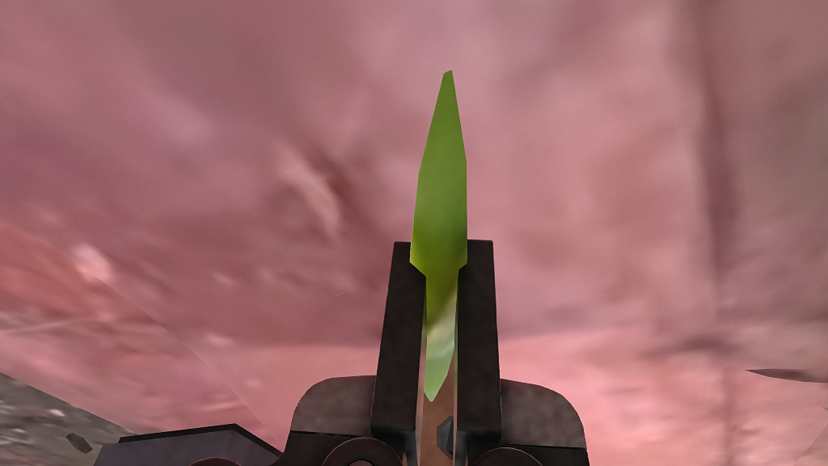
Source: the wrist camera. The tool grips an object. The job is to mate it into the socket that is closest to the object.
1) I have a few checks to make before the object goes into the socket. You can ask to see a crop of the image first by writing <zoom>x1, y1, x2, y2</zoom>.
<zoom>330, 256, 540, 466</zoom>
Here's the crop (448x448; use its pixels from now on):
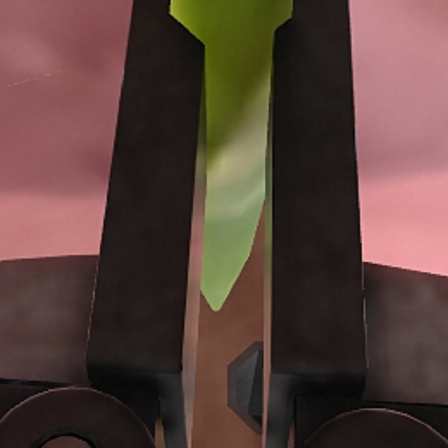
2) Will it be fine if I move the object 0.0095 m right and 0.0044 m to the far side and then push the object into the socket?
Yes. It's already straight, so go ahead.
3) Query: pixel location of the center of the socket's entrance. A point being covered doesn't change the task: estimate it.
[273, 387]
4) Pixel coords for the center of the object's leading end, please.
[215, 308]
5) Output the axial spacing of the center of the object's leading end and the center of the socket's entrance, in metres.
0.0336
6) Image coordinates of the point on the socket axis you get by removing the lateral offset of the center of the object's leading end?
[294, 290]
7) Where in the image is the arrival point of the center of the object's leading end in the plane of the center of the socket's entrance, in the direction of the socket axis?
[206, 403]
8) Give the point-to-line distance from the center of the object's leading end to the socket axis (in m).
0.0105
